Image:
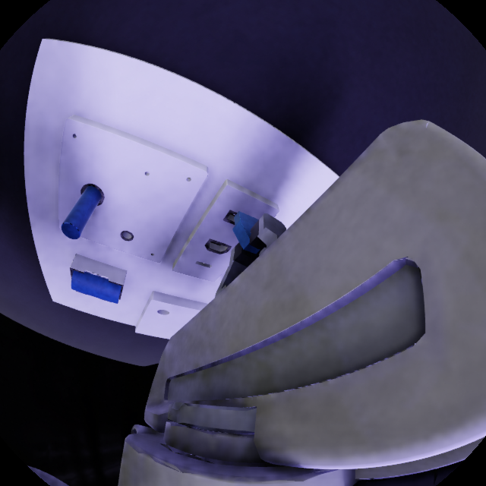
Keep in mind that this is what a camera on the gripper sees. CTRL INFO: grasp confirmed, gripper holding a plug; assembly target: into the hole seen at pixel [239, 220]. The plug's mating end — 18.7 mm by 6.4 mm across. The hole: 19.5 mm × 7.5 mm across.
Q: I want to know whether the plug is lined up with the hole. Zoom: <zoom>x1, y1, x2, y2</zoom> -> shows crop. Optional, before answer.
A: <zoom>190, 160, 290, 260</zoom>
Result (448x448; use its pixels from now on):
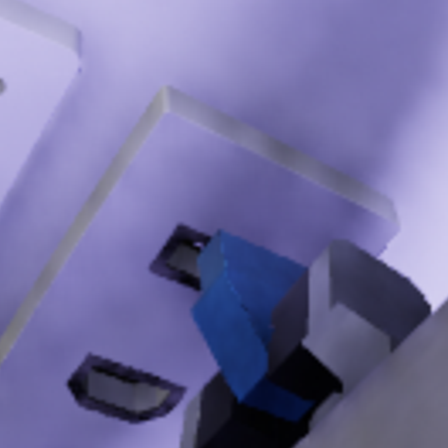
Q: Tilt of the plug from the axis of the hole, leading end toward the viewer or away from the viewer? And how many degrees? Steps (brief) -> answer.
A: Leading end at (258, 264)
20 mm back along its center line: (277, 357)
If it were straight, that would be at (275, 357)
The difference has a component of 0.9 px away from the viewer
At about 4.84 px/mm, that's 0.9 / 4.84 = 0.2 mm
Its back end leans asin(0.2 / 20) = 1° that way, so its leading end points toward the viewer
Answer: Toward, 1°
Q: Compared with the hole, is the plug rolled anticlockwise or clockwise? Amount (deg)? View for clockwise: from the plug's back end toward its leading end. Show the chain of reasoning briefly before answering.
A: Across its leading end, its midline runs from (207, 243) to (305, 284)
Matched to the hole, that would run from (207, 243) to (305, 284)
So it's rolled about 0°
Answer: 0°
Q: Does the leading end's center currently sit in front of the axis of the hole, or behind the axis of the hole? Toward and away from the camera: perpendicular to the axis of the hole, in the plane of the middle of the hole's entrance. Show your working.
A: Leading end at (258, 264), hole at (220, 271)
Gap along the axis ≈ 18.6 mm
Pushed straight in, it lands at (244, 193)
Its miss has a component of 72.1 px toward the viewer
Scale that way ≈ 4.4 px/mm
Offset = 72.1 / 4.4 = 16.4 mm
Answer: In front
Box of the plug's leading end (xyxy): [196, 228, 317, 297]
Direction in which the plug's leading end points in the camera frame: [-0.12, -0.73, 0.67]
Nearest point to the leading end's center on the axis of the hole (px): (230, 343)
